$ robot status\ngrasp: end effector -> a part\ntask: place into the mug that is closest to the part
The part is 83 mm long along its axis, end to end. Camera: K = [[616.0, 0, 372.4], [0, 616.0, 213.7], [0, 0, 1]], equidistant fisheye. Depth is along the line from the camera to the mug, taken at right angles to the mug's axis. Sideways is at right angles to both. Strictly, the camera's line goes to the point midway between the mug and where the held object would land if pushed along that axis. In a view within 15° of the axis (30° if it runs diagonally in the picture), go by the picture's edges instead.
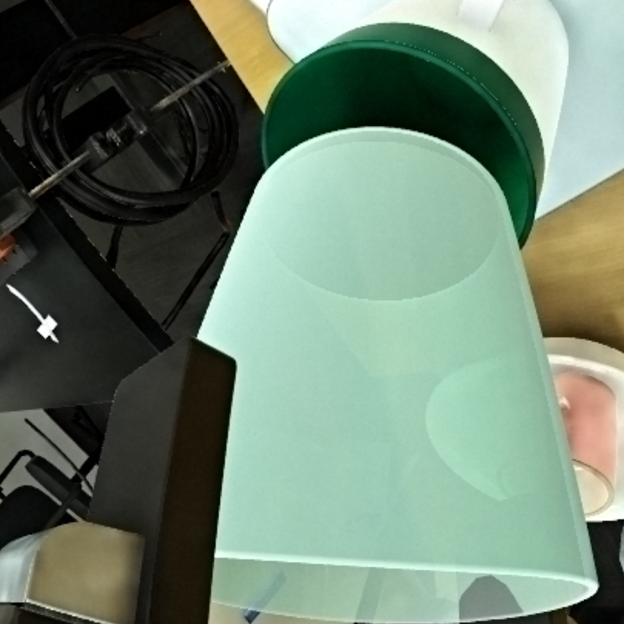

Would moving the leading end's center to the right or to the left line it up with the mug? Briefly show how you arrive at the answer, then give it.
Leading end at [379, 223], mug at [388, 182]
Gap along the axis ≈ 15.5 mm
Pushed straight in, it lands at [403, 187]
Its miss has a component of 15.2 px to the right
Scale that way ≈ 4.02 px/mm
Offset = 15.2 / 4.02 = 3.8 mm
Final answer: Left

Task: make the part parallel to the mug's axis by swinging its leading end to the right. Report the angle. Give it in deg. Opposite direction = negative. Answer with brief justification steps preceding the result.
Leading end at [379, 223]
50 mm back along its center line: [368, 427]
If it were straight, that would be at [269, 384]
The difference has a component of 106.6 px to the right
At about 5.57 px/mm, that's 106.6 / 5.57 = 19.1 mm
Its rear end leans asin(19.1 / 50) = 22° that way, so its leading end points to the left
Final answer: 22

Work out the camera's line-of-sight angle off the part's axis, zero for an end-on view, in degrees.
48°

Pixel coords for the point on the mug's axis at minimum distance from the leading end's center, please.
[363, 217]
